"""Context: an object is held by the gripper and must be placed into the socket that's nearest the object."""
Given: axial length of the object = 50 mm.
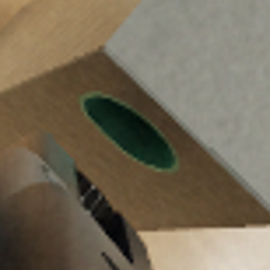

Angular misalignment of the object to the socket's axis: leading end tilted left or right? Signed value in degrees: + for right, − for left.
7

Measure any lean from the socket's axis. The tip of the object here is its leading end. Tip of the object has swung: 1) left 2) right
2
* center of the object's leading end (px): (85,191)
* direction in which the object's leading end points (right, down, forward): [0.70, -0.61, 0.38]
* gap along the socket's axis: 10.6 mm
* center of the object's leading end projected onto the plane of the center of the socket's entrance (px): (130,133)
